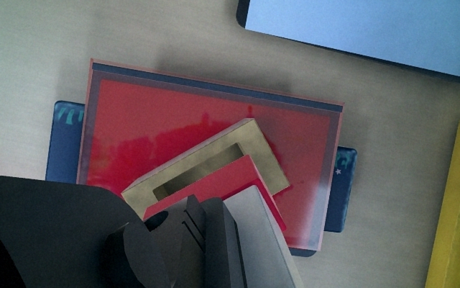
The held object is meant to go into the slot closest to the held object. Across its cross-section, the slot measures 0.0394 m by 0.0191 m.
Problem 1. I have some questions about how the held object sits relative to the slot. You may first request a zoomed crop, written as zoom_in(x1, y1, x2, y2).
zoom_in(140, 80, 320, 260)
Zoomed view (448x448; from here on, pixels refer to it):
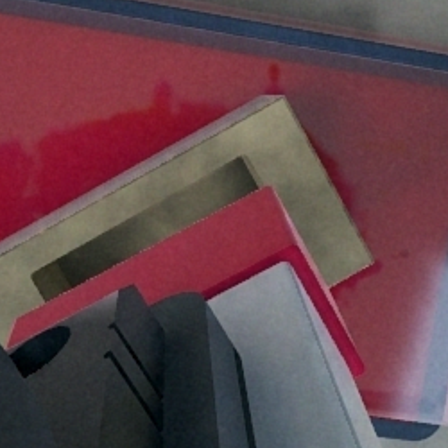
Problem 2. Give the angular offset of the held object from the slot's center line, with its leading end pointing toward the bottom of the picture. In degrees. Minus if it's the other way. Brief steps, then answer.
Leading end at (172, 304)
10 mm back along its center line: (174, 341)
If it were straight, that would be at (173, 325)
The difference has a component of 16.7 px toward the bottom of the picture
At about 8.25 px/mm, that's 16.7 / 8.25 = 2.0 mm
Its tail end leans asin(2.0 / 10) = 12° that way, so its leading end points toward the top of the picture
=> -12
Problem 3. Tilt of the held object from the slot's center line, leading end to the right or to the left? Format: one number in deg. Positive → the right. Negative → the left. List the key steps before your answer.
Leading end at (172, 304)
10 mm back along its center line: (174, 341)
If it were straight, that would be at (173, 325)
The difference has a component of 1.0 px to the right
At about 8.43 px/mm, that's 1.0 / 8.43 = 0.1 mm
Its tail end leans asin(0.1 / 10) = 1° that way, so its leading end points to the left
=> -1
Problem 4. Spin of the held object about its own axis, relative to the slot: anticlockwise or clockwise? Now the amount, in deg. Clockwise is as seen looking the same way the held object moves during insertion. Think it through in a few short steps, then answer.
Across its leading end, its midline runs from (48, 370) to (300, 237)
Matched to the slot, that would run from (48, 370) to (300, 236)
So it's rolled about 0°
=> 0°
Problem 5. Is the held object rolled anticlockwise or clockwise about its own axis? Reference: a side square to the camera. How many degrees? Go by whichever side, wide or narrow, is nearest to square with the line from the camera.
Anticlockwise, 27°
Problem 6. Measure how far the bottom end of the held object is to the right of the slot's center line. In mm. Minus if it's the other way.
0.7
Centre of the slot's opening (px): (167, 265)
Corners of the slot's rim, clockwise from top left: (28, 274), (245, 152), (303, 255), (89, 376)
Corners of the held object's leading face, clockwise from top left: (12, 318), (270, 181), (329, 290), (82, 419)
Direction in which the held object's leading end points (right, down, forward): [-0.08, -0.28, 0.96]
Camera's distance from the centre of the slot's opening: 13.6 cm
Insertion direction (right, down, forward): [-0.07, -0.08, 0.99]
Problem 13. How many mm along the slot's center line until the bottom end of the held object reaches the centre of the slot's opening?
Unclear from nearly end-on: probably 19 to 34 mm. A side view would help.
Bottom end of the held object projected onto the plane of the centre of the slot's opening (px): (171, 265)
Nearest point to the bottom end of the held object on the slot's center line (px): (167, 303)
